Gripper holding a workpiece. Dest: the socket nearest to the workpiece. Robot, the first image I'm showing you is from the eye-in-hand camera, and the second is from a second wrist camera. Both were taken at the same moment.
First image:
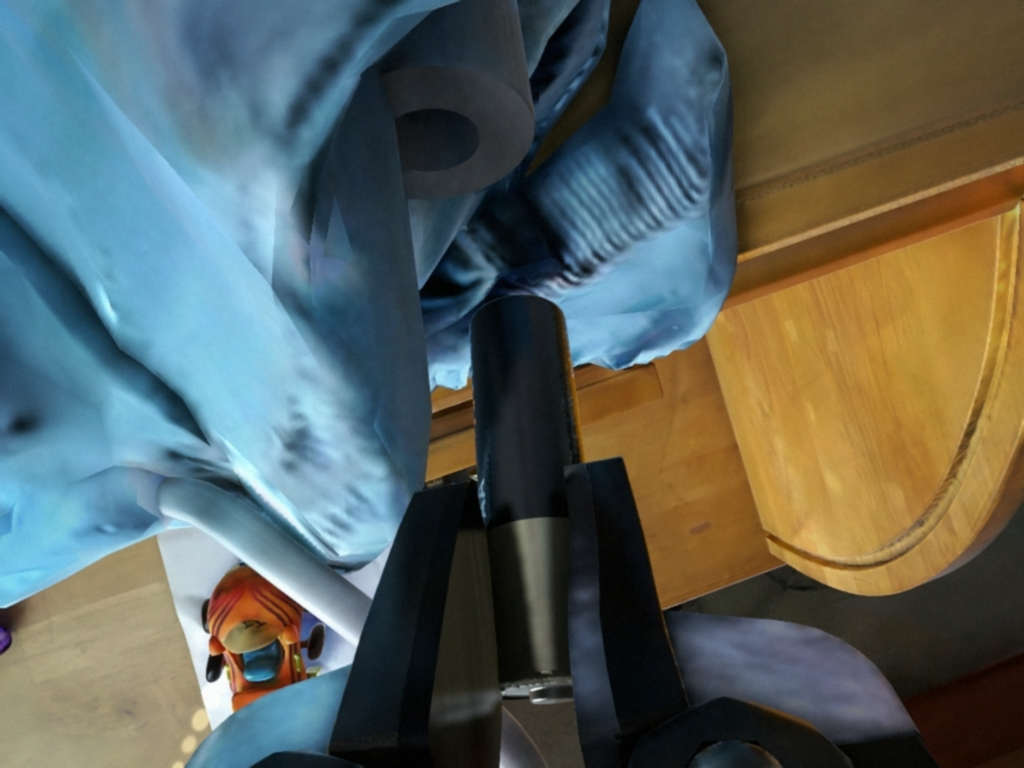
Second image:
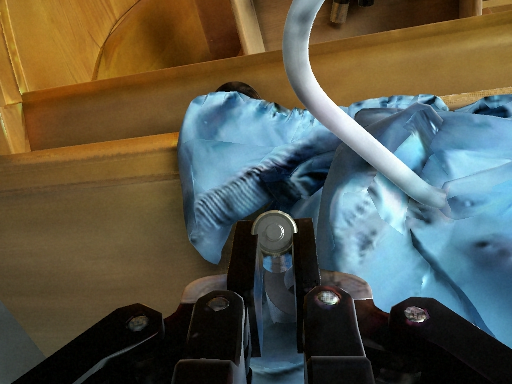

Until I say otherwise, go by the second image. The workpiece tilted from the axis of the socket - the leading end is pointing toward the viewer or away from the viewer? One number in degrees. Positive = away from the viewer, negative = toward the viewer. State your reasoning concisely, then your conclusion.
If it were straight, the workpiece would be seen about 21° from end-on
It's seen about 8° from end-on
Its back end leans 21 - 8 = 13° toward the viewer, so its leading end points away from the viewer
So: 13

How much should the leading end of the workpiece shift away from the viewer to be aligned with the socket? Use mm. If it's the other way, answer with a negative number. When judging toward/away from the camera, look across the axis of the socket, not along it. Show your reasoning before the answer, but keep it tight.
The second image: leading end at x=276, y=255, socket at x=302, y=279
The first image: leading end at x=517, y=320, socket at x=430, y=142
Let g be the gap along the axis, d the offset away from the second image's camera, and s the offset to the right in the second image
s ≈ -10.0 mm
In the second image it looks 8.8 mm out along the axis: 0.32 g + 0.95 d + 0.07 s = 8.8
In the first image it looks 25.0 mm out along the axis: 0.81 g + 0.58 d + 0.1 s = 25.0
Solving: g = 32.9 mm, d = -1.1 mm
So: 1.1

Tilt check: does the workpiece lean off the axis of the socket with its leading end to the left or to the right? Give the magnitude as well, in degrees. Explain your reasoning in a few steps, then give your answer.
Leading end at x=276, y=255
50 mm back along its center line: x=274, y=231
If it were straight, that would be at x=270, y=194
The difference has a component of 2.4 px to the right
At about 3.39 px/mm, that's 2.4 / 3.39 = 0.7 mm
Its back end leans asin(0.7 / 50) = 1° that way, so its leading end points to the left
So: left, 1°

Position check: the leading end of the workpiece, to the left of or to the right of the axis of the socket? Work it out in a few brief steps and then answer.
Leading end at x=276, y=255, socket at x=302, y=279
Gap along the axis ≈ 33.0 mm
Pushed straight in, it lands at x=279, y=282
Its miss has a component of 22.4 px to the left
Scale that way ≈ 2.24 px/mm
Offset = 22.4 / 2.24 = 10.0 mm
So: left
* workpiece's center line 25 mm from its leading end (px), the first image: x=532, y=483
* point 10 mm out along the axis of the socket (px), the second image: x=302, y=271
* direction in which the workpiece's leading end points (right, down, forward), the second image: [0.06, 0.26, 0.96]
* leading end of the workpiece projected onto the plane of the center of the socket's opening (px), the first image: x=491, y=126

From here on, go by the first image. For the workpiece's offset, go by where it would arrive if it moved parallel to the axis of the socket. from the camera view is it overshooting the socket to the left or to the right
to the right
